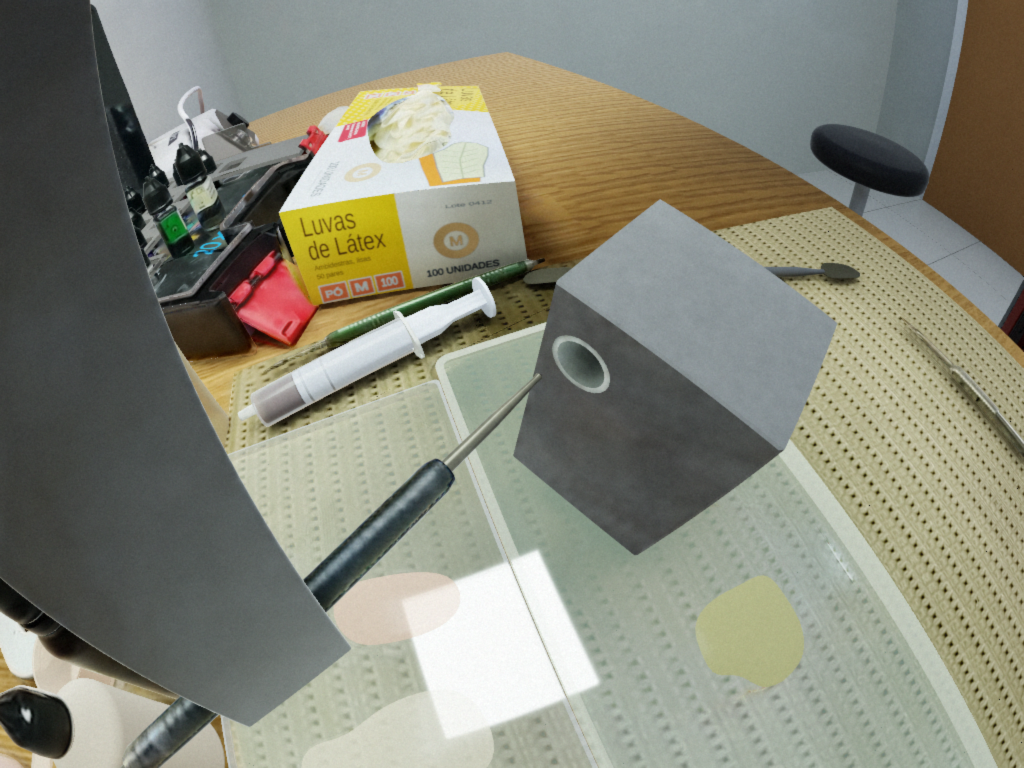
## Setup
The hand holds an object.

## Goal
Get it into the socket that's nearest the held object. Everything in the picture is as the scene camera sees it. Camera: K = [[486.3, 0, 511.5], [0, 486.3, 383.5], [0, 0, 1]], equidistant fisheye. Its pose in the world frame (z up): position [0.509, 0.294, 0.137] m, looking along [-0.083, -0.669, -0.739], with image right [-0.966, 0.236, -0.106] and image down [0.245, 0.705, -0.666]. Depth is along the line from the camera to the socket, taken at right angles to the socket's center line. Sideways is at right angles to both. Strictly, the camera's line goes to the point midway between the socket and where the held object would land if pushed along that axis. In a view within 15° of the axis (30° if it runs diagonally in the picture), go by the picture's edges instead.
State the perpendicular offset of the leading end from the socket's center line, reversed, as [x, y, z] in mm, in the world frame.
[-2.7, 3.8, 0.5]
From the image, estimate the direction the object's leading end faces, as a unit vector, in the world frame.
[-0.82, -0.58, 0.02]
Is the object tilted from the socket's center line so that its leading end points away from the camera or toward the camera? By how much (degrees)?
Toward, 1 degree
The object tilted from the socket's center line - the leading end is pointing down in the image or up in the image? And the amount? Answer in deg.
Up, 1 degree
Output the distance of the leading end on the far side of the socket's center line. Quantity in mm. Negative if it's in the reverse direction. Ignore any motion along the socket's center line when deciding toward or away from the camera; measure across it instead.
2.8
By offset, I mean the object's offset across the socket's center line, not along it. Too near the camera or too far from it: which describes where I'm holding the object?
Too far from it.
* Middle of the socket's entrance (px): (580, 365)
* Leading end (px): (541, 374)
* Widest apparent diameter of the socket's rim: 58 px
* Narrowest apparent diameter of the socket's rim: 32 px
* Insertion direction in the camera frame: [0.65, -0.61, 0.45]
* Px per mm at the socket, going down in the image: 5.5
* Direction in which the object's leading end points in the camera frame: [0.65, -0.62, 0.44]
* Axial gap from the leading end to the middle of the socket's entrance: 5.6 mm
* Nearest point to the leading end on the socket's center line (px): (561, 383)
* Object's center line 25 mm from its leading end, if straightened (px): (442, 468)
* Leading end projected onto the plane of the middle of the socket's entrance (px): (559, 356)
